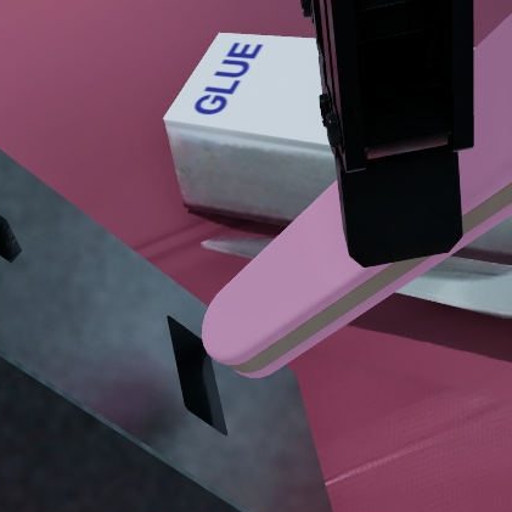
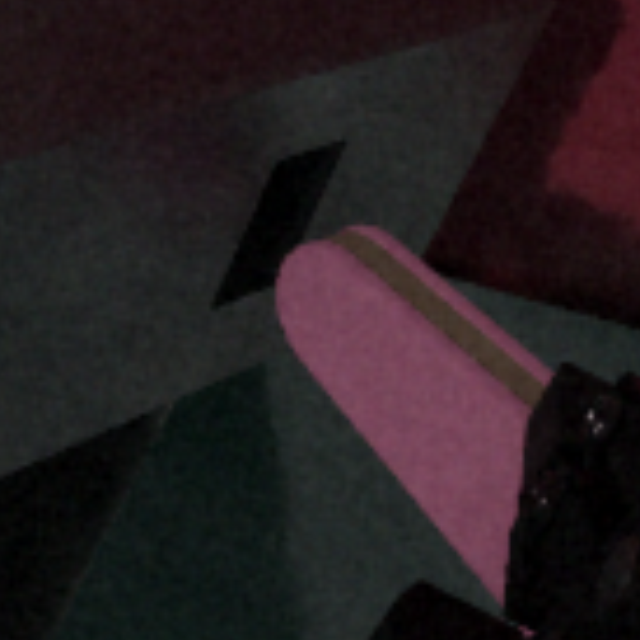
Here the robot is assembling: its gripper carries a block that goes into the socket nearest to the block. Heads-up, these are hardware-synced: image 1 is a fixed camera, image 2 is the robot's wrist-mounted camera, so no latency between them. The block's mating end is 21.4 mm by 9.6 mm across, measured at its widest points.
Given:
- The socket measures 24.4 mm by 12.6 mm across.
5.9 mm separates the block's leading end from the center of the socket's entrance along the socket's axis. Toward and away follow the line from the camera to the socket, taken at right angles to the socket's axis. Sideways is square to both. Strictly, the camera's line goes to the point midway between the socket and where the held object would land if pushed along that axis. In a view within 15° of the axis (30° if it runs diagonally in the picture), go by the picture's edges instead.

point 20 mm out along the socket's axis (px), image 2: (390, 336)
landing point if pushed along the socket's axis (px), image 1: (193, 370)
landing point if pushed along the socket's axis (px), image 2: (274, 224)

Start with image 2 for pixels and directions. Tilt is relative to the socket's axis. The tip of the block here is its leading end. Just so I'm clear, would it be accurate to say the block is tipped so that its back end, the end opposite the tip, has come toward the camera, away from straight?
Yes

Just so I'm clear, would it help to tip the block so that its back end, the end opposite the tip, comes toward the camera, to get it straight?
No
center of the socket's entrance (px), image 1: (197, 374)

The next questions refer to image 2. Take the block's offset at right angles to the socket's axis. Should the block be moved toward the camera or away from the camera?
away from the camera

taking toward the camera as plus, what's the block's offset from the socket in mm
+1 mm
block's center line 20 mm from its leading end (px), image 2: (415, 371)

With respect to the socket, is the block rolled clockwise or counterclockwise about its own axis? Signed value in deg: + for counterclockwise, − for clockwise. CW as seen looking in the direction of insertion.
5

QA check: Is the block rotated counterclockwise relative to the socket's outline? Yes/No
Yes
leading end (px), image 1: (217, 354)
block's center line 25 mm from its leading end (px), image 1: (321, 272)

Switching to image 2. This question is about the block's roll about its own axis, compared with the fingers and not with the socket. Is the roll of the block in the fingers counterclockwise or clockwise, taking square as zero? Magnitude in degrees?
17 deg counterclockwise
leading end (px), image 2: (306, 256)
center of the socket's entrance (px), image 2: (278, 225)
